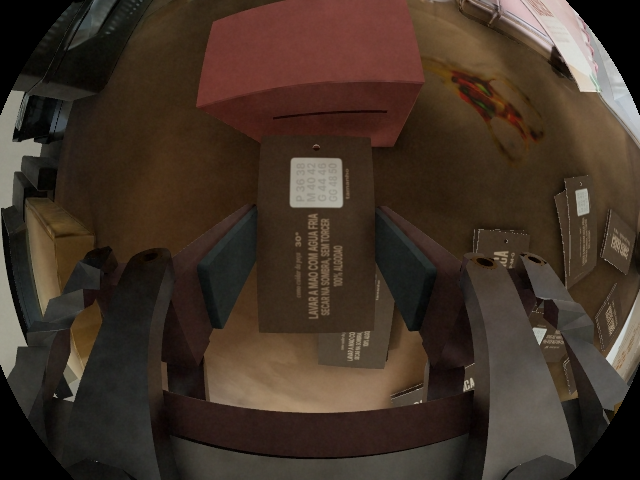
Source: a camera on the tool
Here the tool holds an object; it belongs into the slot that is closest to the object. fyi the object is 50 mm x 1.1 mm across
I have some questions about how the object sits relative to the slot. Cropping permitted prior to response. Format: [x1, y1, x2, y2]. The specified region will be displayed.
[180, 30, 490, 340]
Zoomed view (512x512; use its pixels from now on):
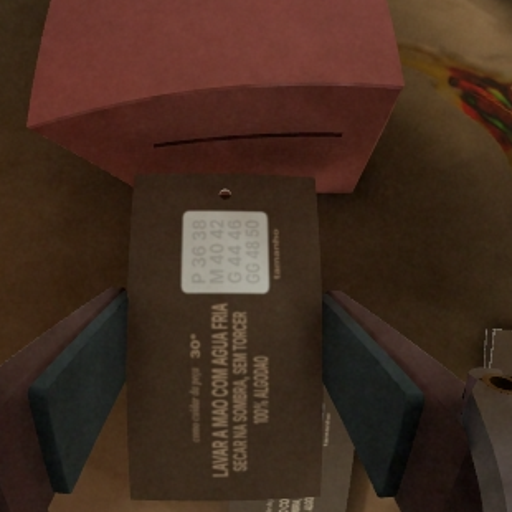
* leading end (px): [225, 174]
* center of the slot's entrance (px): [243, 136]
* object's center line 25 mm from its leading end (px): [225, 260]
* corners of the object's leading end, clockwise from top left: [134, 174], [314, 177], [314, 179], [135, 176]
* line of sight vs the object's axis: 62°
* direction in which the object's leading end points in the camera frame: [0.00, -1.00, 0.04]
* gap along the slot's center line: 9.0 mm
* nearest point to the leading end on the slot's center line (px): [244, 167]
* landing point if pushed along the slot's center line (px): [225, 144]
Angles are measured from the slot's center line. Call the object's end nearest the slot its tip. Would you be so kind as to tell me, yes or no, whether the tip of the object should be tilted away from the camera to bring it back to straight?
No
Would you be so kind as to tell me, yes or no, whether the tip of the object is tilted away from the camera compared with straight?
Yes
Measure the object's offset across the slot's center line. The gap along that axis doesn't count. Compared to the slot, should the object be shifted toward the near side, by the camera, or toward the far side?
Toward the near side, 5.6 mm.
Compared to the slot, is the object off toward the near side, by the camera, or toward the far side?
Toward the far side, 5.6 mm.
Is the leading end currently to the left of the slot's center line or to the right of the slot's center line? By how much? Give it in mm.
5.1 mm left
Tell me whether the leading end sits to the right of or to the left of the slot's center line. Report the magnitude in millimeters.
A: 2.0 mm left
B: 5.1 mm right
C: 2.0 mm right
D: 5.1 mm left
D
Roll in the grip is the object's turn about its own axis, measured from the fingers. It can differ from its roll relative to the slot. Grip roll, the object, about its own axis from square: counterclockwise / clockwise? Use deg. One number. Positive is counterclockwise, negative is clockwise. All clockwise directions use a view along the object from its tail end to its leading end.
-2
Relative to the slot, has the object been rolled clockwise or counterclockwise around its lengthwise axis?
clockwise
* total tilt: 10°
